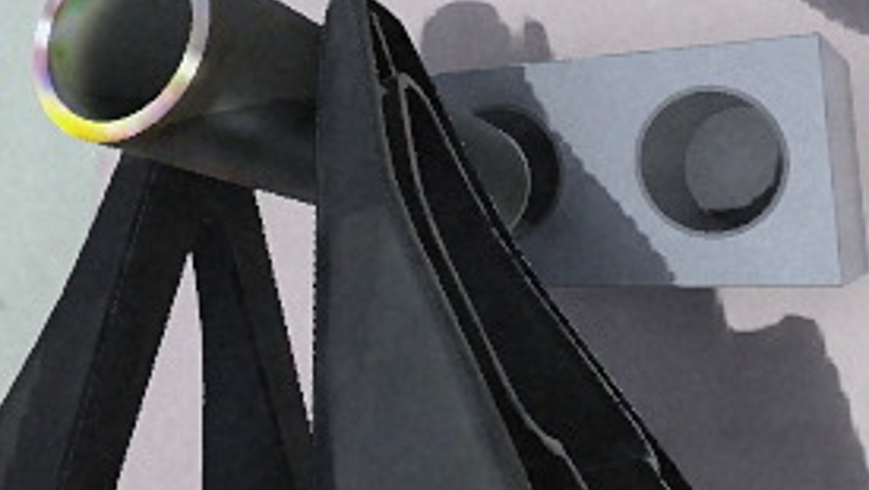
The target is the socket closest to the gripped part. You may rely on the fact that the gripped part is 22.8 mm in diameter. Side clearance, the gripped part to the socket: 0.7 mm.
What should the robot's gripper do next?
Swing the gripped part's rear end 8 degrees down in the image and 2 degrees away from the camera, pivoting on its leading end. Move the gripped part 2.5 mm up in the image and 2.5 mm toward the camera. Then guide it straight in.
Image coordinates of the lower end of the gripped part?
(470, 185)
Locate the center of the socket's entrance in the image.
(497, 172)
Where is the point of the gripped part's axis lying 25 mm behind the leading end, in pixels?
(414, 160)
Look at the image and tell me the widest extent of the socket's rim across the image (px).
130
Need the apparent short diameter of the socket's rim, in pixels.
118
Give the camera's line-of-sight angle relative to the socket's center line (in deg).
23
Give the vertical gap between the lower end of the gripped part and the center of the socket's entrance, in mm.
6.5
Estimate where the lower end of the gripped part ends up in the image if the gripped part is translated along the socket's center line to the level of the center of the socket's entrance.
(485, 185)
